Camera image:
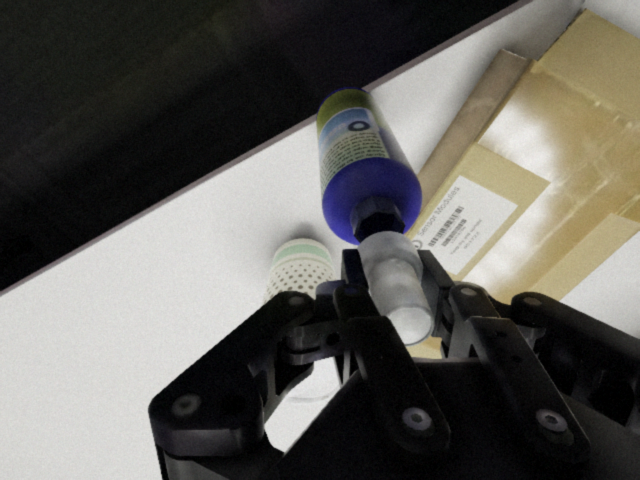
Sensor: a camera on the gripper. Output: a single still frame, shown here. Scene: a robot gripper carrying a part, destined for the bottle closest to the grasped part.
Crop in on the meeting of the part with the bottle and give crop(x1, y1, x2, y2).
crop(270, 210, 500, 440)
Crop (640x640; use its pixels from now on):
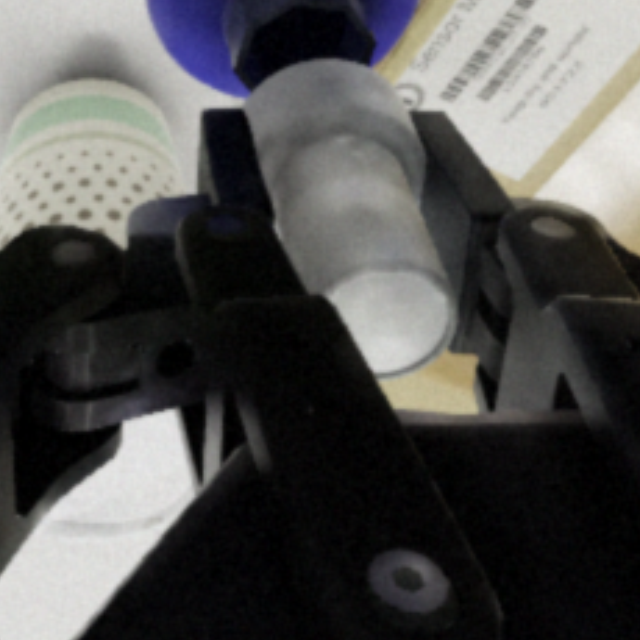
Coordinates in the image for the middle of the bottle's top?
(305, 57)
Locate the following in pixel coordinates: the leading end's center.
(319, 137)
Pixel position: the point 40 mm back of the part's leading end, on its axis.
(373, 296)
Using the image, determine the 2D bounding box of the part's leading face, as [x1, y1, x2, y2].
[231, 57, 409, 211]
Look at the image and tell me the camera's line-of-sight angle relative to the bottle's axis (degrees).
36.4°
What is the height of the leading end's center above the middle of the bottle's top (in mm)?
9 mm
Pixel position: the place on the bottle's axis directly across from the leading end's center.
(314, 89)
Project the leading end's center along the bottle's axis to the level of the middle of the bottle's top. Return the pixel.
(310, 104)
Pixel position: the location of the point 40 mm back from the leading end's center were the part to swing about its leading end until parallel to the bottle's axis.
(374, 329)
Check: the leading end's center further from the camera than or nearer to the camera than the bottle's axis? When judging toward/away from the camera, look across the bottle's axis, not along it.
further
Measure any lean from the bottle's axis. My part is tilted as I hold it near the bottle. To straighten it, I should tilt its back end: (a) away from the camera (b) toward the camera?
a
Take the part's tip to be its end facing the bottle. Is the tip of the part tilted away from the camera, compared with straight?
Yes
